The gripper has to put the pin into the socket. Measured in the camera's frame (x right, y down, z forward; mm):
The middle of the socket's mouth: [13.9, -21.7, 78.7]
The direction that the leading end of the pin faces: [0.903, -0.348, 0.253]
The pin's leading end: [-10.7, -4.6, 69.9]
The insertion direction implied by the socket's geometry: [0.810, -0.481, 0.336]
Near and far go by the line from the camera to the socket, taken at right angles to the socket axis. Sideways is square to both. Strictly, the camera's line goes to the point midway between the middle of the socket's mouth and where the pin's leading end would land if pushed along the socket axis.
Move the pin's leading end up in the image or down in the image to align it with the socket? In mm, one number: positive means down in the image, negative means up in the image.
-2.3
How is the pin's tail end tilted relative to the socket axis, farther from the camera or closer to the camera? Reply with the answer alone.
farther
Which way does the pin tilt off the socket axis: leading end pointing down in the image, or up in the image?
down
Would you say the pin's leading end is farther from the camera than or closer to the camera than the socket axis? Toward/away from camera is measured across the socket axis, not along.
farther
